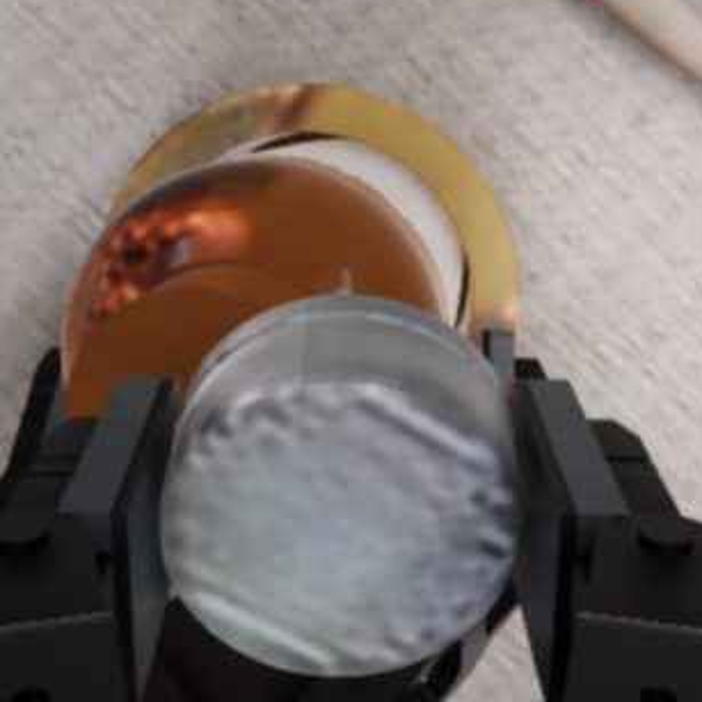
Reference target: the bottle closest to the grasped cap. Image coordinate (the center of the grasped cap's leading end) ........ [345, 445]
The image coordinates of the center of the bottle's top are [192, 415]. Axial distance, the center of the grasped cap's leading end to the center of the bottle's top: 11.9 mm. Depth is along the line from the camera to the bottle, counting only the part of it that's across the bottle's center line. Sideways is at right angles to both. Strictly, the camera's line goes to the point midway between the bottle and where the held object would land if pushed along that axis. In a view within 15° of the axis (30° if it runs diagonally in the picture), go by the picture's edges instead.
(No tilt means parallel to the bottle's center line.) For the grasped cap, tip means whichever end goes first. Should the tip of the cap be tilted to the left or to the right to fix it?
The tip should be tilted to the right.
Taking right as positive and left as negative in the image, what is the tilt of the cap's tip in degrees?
-12.7°
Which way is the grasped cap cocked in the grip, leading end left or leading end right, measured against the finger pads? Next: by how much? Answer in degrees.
0.2° left
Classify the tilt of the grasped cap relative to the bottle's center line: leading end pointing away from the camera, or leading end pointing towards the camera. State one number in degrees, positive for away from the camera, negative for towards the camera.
-12.9
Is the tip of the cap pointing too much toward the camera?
Yes
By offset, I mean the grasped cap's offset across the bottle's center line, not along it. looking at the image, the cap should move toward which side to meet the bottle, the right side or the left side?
the left side
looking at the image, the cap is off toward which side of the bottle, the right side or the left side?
the right side
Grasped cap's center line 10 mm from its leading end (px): [345, 492]
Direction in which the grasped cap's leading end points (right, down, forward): [-0.03, -0.43, 0.90]
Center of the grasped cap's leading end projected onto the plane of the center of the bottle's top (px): [352, 422]
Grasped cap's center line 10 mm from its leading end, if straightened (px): [338, 467]
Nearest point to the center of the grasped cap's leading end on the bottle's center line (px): [173, 438]
